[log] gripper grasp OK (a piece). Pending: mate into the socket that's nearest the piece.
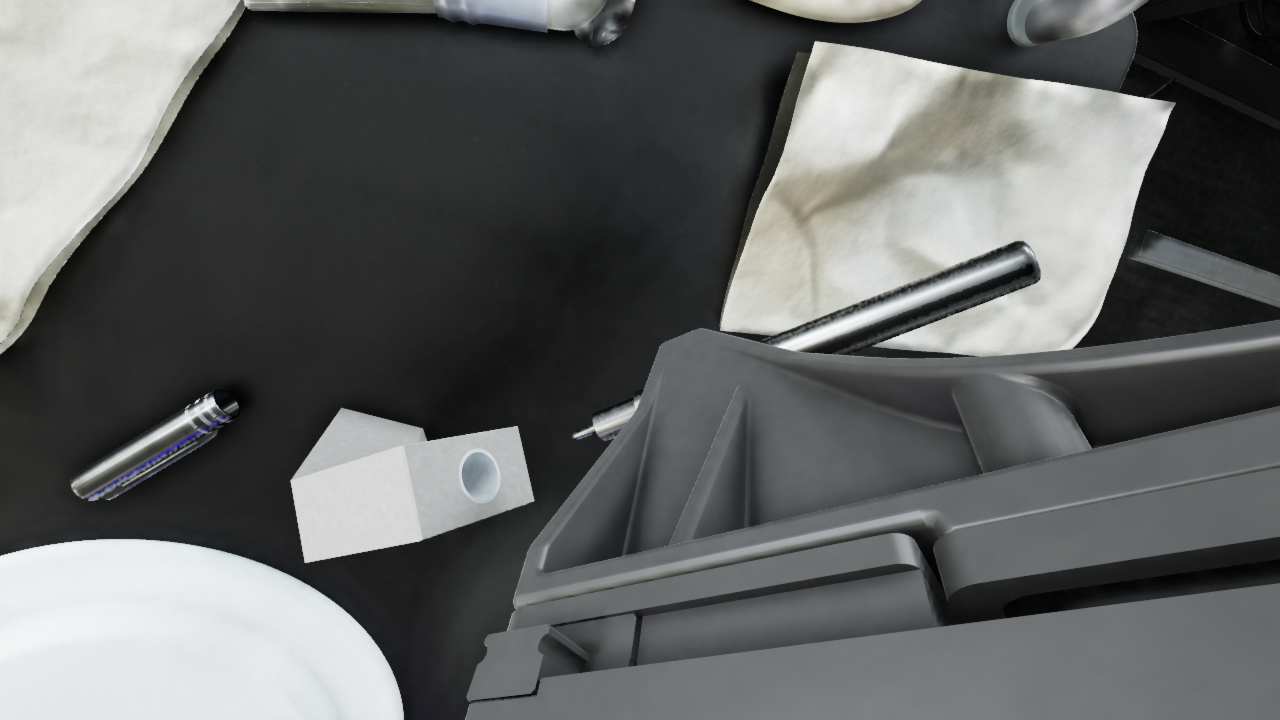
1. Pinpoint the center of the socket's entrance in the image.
(480, 475)

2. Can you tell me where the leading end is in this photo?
(572, 436)

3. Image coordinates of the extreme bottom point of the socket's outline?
(485, 499)

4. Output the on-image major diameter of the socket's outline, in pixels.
48 px

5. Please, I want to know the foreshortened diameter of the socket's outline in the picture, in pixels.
35 px

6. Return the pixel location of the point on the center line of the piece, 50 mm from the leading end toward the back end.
(751, 368)

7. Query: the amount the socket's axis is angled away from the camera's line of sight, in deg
43.9°

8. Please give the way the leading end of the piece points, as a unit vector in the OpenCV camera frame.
[-0.84, 0.36, 0.41]

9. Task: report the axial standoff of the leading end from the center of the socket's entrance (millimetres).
26 mm

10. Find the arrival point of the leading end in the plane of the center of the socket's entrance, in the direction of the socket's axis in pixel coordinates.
(498, 456)

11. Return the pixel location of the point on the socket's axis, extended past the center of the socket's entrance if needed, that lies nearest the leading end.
(556, 456)

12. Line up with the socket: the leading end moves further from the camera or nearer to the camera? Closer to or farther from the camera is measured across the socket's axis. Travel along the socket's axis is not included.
Nearer

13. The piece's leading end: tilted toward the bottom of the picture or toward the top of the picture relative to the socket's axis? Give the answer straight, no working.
Down

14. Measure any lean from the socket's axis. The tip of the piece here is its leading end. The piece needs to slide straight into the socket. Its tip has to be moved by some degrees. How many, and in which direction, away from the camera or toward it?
3.9 degrees, away from the camera.

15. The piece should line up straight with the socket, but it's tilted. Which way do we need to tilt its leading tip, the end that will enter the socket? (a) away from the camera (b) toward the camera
a

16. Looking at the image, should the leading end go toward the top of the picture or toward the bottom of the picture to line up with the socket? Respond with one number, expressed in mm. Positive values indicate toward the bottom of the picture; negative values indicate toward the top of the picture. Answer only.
4

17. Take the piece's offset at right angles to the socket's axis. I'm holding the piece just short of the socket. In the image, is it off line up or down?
up
